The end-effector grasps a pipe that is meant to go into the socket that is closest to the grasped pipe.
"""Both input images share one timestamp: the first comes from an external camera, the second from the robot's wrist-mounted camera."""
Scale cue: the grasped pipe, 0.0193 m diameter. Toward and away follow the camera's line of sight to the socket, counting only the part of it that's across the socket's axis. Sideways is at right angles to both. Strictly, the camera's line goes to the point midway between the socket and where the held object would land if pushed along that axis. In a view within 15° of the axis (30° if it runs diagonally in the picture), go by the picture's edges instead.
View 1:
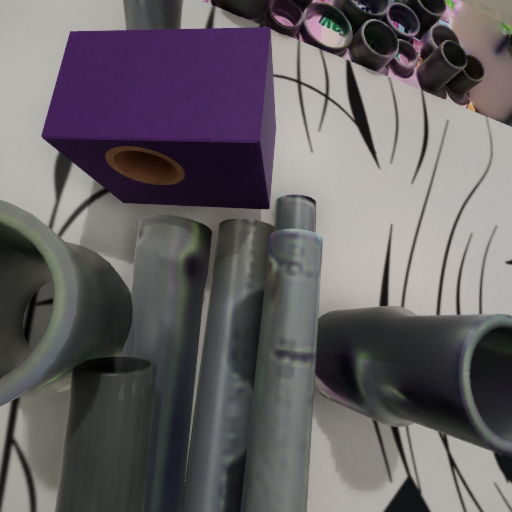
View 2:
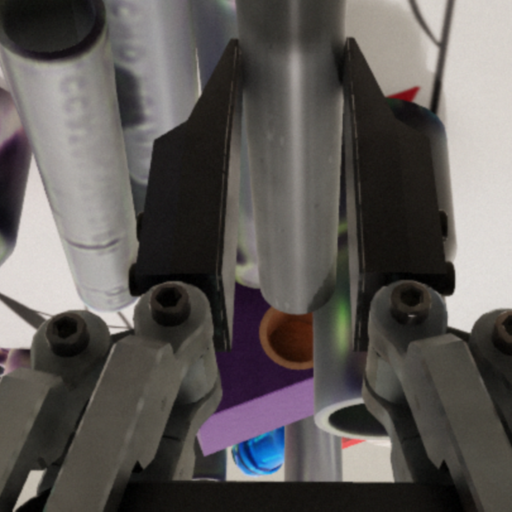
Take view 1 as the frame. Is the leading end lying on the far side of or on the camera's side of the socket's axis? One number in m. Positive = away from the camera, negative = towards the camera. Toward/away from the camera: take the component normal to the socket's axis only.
-0.012
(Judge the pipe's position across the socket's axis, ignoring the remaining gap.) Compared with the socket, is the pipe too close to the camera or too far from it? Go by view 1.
Too close
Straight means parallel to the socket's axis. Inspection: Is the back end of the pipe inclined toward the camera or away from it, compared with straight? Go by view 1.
The back end is inclined 5.5° away from the camera.
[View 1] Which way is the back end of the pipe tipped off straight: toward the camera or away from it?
The back end is tipped away from the camera.
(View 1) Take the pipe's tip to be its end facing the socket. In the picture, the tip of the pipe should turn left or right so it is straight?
right
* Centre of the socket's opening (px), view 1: (146, 167)
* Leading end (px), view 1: (117, 364)
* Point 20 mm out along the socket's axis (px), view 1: (135, 225)
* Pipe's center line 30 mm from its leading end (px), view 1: (102, 494)
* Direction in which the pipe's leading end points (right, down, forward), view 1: [0.06, -0.99, 0.12]
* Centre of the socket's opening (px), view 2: (298, 332)
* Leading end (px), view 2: (297, 282)
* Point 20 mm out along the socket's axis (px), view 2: (301, 305)
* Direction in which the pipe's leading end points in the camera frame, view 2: [0.02, 0.60, 0.80]
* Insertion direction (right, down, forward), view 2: [-0.03, 0.51, 0.86]
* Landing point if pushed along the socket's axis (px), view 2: (288, 368)
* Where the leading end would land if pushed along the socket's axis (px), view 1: (155, 151)
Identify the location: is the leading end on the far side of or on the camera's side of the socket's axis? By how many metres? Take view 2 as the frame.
Camera's side, 0.012 m
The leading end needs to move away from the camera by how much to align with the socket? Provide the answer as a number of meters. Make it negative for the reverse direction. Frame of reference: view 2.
0.012
